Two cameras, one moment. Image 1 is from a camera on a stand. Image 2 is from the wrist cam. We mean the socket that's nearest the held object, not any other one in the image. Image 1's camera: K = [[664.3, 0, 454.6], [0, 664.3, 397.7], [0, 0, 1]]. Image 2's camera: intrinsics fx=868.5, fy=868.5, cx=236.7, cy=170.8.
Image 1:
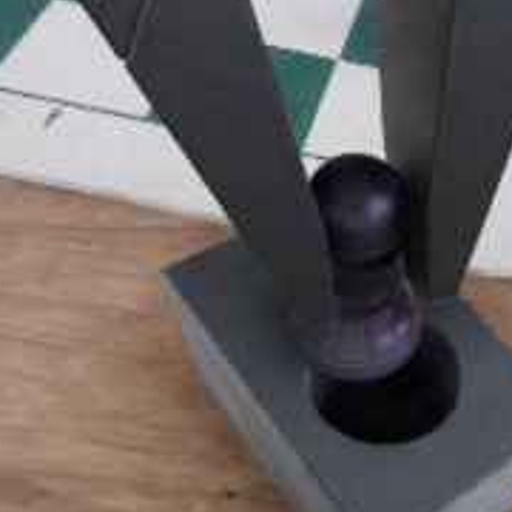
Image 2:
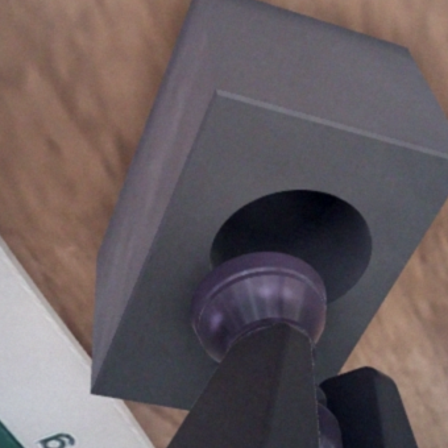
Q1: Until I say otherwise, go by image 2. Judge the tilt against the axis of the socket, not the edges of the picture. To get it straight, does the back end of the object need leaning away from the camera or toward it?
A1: Away from the camera

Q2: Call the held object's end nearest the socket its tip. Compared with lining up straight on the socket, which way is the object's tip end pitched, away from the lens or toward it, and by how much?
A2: Away from the lens, 2°

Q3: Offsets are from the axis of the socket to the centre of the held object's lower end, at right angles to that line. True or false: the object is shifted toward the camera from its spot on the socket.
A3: False

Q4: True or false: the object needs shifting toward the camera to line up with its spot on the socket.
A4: True

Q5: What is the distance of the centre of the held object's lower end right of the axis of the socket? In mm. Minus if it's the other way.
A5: -6
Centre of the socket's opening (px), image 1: (384, 374)
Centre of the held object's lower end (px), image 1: (355, 323)
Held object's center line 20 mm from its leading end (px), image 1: (357, 237)
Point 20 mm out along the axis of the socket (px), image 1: (391, 289)
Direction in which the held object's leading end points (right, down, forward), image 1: [-0.14, 0.44, 0.89]
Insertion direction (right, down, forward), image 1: [-0.13, 0.49, 0.86]
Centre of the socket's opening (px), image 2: (291, 255)
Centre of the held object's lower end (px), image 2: (258, 304)
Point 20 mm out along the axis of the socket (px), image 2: (315, 362)
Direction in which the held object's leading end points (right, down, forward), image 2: [-0.14, -0.54, 0.83]
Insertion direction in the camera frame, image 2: [-0.10, -0.57, 0.81]
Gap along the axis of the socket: 1 mm
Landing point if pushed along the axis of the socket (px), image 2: (257, 301)
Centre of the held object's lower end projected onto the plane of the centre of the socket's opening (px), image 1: (355, 326)

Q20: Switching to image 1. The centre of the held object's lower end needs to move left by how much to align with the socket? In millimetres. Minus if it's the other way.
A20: -5

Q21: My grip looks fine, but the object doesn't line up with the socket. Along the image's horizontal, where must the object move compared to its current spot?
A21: To the right of it.
